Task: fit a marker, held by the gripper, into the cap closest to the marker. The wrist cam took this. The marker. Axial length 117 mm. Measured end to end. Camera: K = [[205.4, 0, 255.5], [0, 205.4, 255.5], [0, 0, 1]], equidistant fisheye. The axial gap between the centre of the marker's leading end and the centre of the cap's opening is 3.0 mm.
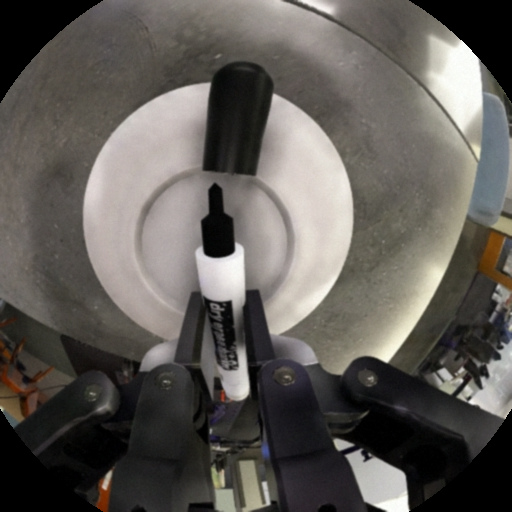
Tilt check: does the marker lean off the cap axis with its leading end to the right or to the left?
left

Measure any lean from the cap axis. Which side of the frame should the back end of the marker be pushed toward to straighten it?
Left
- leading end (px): (214, 182)
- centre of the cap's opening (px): (229, 173)
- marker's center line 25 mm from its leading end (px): (220, 261)
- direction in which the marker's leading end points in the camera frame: [0.00, -0.89, -0.46]
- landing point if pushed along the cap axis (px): (216, 171)
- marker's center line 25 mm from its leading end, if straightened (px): (208, 264)
